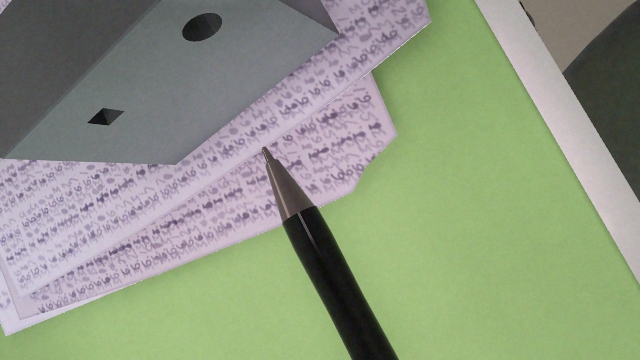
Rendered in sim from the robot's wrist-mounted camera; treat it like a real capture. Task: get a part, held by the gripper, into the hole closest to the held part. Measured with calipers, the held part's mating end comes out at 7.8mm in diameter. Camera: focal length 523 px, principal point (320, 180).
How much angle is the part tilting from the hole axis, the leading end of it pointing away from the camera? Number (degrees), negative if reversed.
-2

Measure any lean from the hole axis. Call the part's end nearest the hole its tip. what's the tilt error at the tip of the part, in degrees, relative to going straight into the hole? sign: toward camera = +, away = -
+2°

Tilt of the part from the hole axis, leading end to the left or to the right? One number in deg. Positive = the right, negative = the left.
-1

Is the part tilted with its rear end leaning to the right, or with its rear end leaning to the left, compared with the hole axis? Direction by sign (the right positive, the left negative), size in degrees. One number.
1

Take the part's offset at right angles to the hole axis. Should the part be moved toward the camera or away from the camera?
away from the camera

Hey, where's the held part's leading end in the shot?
(263, 146)

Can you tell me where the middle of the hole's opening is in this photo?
(202, 27)

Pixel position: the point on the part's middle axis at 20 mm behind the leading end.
(308, 233)

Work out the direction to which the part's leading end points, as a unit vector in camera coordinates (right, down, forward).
[-0.47, -0.86, 0.19]

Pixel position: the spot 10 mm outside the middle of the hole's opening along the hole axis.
(220, 64)

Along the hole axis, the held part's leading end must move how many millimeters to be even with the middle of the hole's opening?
32.0 mm

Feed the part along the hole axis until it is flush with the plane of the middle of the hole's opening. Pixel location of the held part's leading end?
(200, 22)
